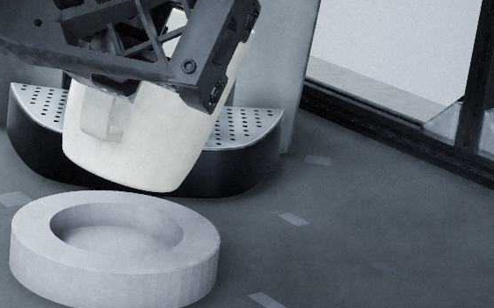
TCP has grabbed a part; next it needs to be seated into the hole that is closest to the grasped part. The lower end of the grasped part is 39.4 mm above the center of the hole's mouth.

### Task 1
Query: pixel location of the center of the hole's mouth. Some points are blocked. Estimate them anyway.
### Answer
[116, 228]
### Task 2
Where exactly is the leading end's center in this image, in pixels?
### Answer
[119, 170]
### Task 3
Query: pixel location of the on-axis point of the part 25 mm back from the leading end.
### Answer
[135, 123]
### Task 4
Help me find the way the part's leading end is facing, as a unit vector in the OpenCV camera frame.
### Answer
[-0.33, 0.92, 0.19]
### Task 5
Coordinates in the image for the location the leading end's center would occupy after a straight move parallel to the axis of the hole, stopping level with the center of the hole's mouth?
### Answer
[112, 243]
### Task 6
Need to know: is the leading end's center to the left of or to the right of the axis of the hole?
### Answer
Left
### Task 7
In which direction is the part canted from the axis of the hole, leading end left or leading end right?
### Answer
Left
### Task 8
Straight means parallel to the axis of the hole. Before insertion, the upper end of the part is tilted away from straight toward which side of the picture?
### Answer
Right
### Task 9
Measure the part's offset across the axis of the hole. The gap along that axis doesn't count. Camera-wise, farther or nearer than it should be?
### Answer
Nearer
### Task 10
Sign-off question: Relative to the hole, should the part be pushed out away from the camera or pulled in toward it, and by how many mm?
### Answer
Out away from the camera, 19.7 mm
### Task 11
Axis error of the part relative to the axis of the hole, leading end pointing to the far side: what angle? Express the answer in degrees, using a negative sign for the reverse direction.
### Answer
-7
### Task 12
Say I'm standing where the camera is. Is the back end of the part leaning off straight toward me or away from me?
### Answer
Away
